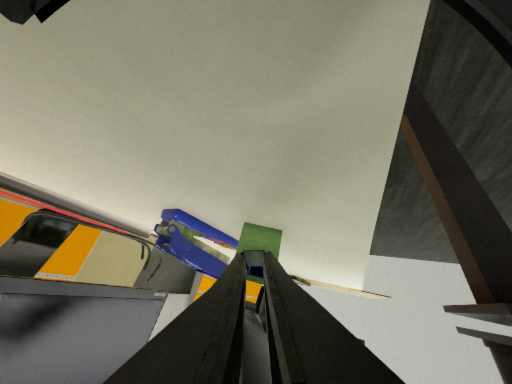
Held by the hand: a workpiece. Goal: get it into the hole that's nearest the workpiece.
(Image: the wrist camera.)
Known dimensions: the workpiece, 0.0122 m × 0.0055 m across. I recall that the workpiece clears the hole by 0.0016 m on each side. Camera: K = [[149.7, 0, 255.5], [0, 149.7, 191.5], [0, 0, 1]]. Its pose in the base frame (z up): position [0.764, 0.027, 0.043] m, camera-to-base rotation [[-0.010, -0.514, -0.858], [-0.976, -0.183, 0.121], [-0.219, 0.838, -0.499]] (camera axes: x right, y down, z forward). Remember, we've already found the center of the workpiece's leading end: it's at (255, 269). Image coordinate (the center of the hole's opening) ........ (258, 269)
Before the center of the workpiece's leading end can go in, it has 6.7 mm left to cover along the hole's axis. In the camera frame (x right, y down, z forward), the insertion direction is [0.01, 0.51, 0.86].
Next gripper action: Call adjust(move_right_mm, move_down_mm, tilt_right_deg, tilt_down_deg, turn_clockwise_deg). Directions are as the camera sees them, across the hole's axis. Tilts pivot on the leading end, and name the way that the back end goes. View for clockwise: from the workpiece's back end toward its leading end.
adjust(2.8, -0.3, 0, 9, 13)

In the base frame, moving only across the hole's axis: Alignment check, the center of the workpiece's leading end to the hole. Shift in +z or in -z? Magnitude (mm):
-z, 1 mm

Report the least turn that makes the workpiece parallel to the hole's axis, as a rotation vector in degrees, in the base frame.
[0, -9, -2]

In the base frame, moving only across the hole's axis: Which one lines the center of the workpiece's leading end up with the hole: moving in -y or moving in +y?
-y

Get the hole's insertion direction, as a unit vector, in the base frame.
[-1.00, 0.00, 0.00]

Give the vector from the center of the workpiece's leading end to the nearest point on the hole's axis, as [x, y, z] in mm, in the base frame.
[0.0, -2.7, -0.9]
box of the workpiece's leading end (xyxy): [246, 265, 263, 273]
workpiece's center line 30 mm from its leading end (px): (254, 256)
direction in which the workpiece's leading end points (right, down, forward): [0.01, 0.64, 0.77]
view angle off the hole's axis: 4°
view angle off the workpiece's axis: 13°
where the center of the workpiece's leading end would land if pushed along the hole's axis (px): (255, 270)
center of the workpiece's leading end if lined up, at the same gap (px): (258, 269)
